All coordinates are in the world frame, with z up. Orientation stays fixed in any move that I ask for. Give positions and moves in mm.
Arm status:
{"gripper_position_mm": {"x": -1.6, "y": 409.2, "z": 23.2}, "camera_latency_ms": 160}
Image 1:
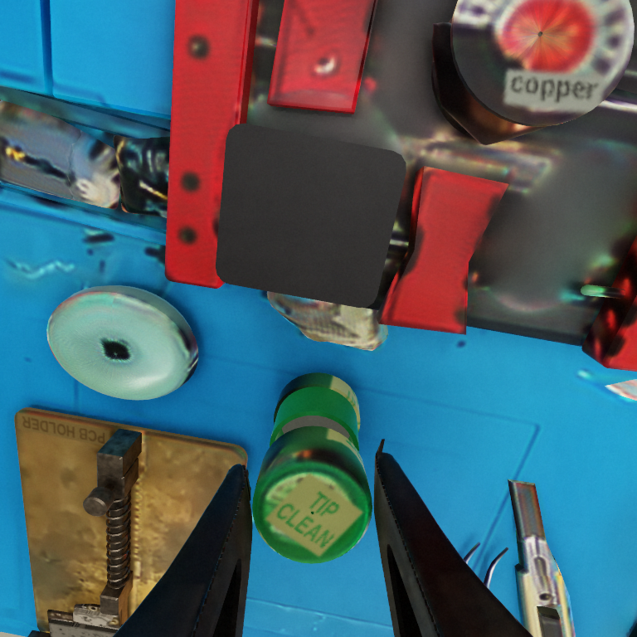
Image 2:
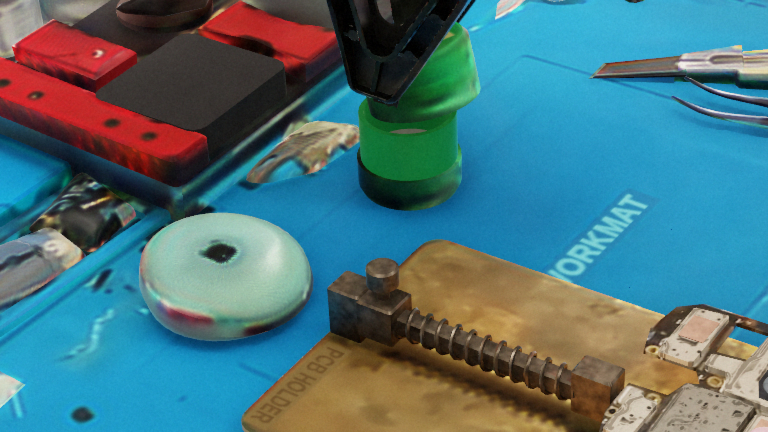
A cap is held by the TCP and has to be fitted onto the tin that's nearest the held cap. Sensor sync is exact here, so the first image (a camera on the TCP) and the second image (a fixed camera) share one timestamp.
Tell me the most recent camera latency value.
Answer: 160 ms
